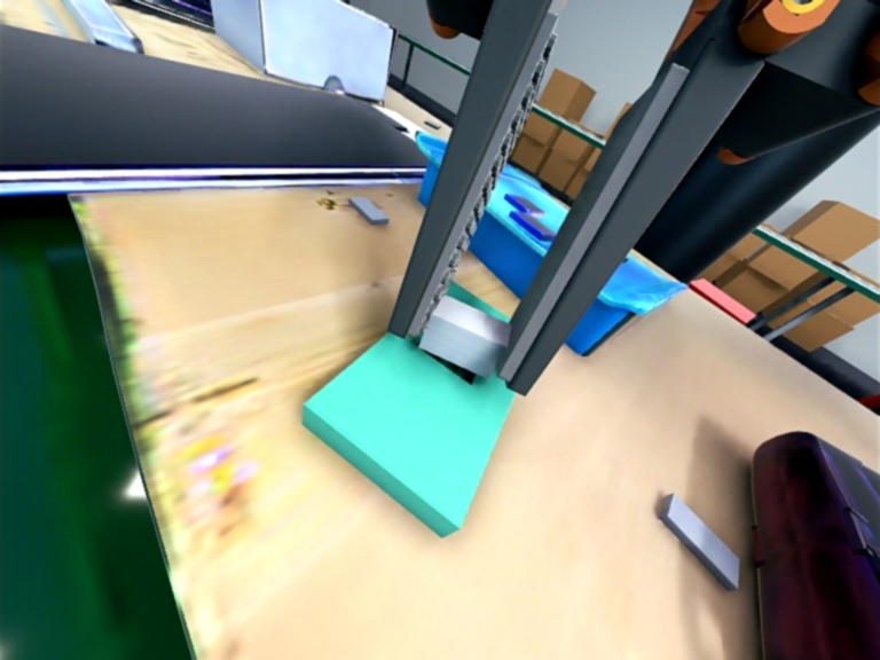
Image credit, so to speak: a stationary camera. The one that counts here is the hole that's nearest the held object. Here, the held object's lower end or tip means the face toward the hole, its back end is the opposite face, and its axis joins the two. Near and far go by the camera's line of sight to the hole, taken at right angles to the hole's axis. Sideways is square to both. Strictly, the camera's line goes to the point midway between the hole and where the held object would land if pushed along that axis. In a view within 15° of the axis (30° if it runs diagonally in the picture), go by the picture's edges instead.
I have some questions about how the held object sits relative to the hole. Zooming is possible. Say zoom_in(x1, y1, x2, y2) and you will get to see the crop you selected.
zoom_in(390, 300, 520, 430)
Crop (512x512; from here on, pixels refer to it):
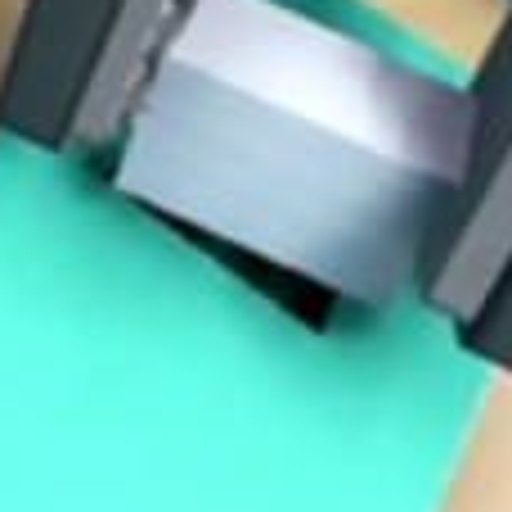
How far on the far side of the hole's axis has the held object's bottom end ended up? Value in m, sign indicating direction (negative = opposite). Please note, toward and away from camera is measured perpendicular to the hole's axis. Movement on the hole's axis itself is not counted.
-0.0021
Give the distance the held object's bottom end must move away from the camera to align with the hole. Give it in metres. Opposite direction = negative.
0.0021
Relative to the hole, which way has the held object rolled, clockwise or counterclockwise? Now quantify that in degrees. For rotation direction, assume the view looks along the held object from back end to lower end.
11.8° counterclockwise
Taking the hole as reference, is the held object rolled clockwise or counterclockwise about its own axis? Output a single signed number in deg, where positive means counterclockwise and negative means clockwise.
11.8
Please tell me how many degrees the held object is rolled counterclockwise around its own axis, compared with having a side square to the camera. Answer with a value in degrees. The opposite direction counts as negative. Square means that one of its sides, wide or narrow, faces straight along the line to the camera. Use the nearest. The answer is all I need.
5.3
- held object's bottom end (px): (266, 201)
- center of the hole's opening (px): (233, 207)
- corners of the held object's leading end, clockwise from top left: (158, 101), (405, 215), (385, 311), (112, 185)
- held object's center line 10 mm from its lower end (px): (320, 97)
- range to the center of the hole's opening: 8.3 cm
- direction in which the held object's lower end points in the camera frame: [-0.31, 0.71, 0.63]
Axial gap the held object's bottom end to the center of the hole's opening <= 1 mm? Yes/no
no
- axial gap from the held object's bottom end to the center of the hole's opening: 0.0042 m
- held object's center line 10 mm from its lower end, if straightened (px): (326, 104)
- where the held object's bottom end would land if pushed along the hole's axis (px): (243, 237)
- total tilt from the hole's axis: 3.8°
